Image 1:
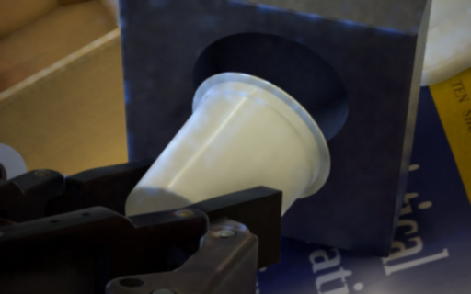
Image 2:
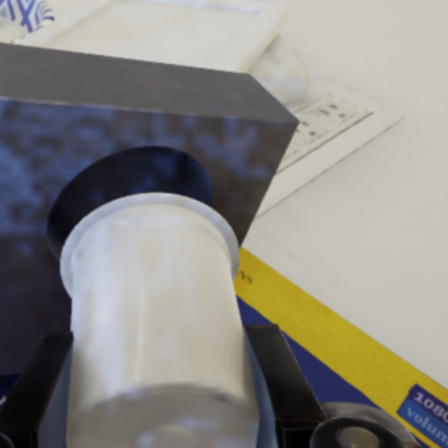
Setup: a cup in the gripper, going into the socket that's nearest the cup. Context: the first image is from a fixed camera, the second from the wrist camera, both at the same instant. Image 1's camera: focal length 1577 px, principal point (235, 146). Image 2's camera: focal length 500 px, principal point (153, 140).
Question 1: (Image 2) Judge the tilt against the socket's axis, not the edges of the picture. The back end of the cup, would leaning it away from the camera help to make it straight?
Yes
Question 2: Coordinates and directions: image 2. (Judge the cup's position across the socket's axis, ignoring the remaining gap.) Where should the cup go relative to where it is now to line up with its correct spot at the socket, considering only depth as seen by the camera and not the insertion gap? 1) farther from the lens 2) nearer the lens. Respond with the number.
2
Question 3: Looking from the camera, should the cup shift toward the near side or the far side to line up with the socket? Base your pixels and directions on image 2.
Near side
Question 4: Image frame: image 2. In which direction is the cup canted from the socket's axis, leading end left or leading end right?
right
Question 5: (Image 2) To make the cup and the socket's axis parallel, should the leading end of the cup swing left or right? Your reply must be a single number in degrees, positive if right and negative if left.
-13.2
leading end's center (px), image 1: (260, 136)
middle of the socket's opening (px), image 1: (269, 93)
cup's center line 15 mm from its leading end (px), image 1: (235, 167)
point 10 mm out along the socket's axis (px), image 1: (261, 116)
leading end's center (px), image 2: (150, 265)
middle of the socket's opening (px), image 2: (133, 218)
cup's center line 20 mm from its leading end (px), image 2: (155, 327)
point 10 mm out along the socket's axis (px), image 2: (144, 243)
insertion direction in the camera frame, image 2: [-0.32, -0.54, 0.77]
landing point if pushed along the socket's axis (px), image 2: (134, 227)
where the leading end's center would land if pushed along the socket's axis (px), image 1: (272, 102)
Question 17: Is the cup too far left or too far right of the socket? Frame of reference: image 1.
right
